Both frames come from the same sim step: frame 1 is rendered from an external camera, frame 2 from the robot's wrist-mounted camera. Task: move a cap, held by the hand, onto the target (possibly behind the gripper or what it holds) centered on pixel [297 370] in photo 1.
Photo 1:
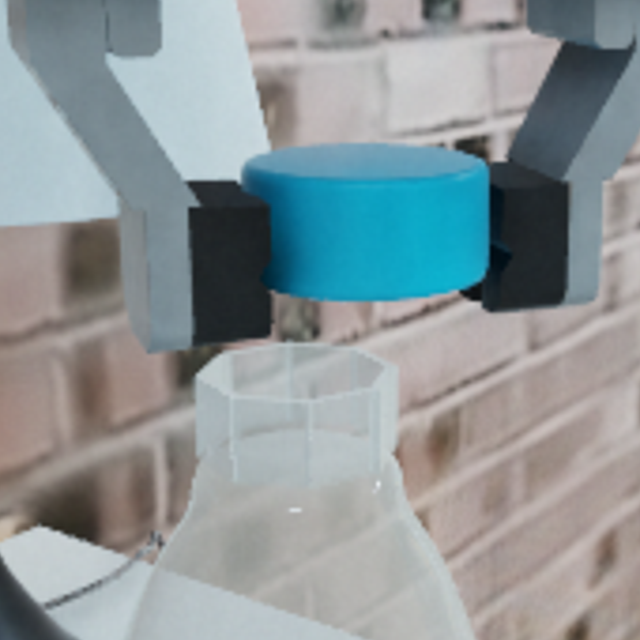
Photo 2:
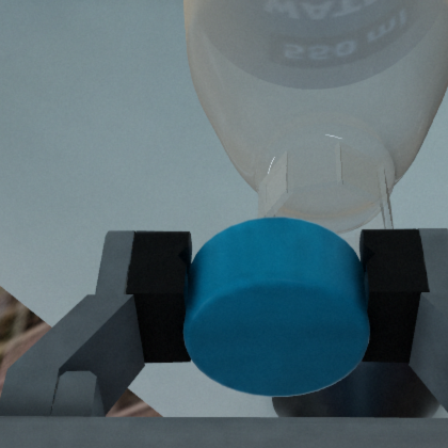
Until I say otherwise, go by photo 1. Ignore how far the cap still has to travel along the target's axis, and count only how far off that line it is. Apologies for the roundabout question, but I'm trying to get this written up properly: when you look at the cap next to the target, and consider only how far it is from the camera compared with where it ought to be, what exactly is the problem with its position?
It's too far from the camera
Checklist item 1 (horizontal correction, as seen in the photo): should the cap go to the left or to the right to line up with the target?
Left
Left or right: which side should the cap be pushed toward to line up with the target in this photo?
left
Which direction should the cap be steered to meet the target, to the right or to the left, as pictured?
It should be steered to the left.
